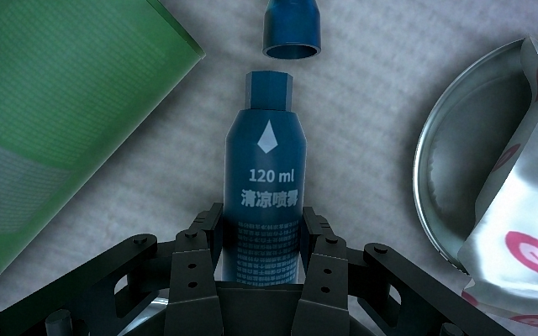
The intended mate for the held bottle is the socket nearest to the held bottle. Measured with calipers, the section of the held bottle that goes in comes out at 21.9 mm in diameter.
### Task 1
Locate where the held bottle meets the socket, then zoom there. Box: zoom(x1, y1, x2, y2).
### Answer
zoom(130, 10, 350, 230)
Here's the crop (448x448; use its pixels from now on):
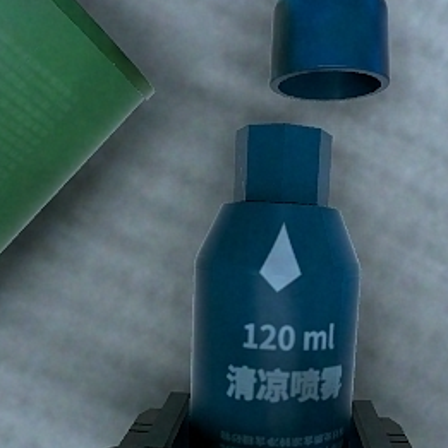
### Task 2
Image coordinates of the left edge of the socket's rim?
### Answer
(277, 87)
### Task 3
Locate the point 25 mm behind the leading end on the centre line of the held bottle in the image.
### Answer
(279, 235)
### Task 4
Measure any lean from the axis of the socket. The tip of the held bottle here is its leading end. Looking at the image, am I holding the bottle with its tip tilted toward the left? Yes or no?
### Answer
No
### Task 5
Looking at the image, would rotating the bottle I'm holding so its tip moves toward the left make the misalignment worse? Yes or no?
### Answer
No
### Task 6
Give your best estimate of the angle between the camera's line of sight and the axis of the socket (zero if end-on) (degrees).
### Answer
75
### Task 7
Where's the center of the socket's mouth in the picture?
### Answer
(329, 86)
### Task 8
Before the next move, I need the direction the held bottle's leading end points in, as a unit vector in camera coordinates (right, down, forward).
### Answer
[0.05, -0.99, -0.14]
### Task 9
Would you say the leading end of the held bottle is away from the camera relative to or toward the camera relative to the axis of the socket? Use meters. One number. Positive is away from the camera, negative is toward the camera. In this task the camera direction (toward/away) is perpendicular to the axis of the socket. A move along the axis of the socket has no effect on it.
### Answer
-0.0005
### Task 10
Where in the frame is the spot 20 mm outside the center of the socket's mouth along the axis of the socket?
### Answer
(328, 171)
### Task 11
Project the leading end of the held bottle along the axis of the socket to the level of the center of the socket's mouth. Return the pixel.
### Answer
(284, 86)
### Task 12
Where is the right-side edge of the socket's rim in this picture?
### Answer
(381, 85)
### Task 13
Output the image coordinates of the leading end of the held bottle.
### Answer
(284, 133)
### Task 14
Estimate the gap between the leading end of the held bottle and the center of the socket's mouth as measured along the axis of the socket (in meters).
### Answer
0.0110
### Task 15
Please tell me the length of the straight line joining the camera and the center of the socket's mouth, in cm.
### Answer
14.6 cm
